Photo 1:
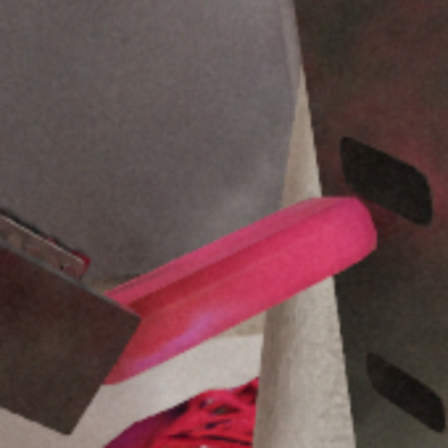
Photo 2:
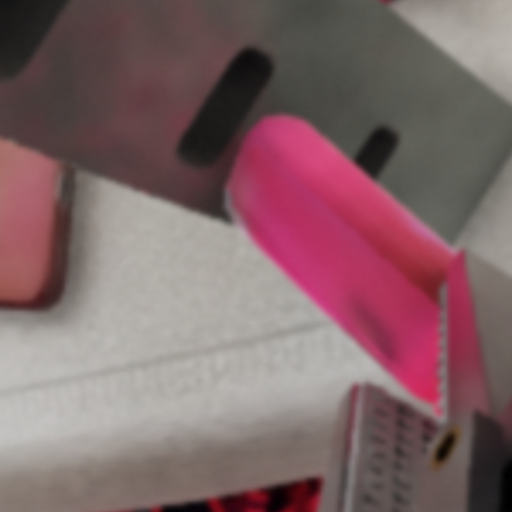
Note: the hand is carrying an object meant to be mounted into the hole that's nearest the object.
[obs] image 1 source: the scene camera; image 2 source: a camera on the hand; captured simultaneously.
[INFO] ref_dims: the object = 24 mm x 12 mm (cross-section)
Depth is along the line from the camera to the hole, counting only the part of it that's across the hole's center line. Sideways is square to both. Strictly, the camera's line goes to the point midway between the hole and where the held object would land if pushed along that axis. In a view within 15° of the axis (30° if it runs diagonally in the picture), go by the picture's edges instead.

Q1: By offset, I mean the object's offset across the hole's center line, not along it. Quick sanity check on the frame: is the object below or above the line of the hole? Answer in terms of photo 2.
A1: Below
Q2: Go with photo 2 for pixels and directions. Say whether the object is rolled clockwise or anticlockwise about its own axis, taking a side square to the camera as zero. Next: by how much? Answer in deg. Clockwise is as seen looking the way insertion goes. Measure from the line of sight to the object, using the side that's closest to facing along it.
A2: Anticlockwise, 36°
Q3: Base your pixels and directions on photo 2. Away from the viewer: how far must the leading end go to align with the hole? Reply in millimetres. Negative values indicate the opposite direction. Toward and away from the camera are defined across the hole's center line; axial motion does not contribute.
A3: -9.0
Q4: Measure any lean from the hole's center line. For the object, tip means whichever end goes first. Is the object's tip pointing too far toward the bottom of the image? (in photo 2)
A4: No
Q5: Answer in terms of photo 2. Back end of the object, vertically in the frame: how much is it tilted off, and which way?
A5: 5°, down
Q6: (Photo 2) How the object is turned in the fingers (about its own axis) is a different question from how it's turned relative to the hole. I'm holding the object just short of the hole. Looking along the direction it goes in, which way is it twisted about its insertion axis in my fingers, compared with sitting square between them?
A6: Counterclockwise
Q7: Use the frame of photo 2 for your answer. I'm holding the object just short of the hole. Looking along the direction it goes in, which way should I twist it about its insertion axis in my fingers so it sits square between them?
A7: Clockwise
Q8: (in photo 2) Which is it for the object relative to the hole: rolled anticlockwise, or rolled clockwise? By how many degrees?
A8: Anticlockwise, 25°
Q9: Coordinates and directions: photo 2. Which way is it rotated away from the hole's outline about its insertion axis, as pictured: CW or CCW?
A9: CCW
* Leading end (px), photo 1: (351, 218)
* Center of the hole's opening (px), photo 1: (384, 180)
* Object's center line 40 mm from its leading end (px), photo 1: (175, 306)
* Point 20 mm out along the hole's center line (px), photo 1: (305, 228)
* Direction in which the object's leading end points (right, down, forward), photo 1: [0.84, -0.33, 0.43]
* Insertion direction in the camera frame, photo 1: [0.79, -0.36, 0.50]
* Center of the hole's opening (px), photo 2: (226, 108)
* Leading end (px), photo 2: (251, 156)
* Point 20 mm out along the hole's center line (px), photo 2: (298, 163)
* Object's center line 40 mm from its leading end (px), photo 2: (391, 285)
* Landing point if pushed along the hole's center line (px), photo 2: (234, 143)
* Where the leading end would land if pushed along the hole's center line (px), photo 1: (369, 206)
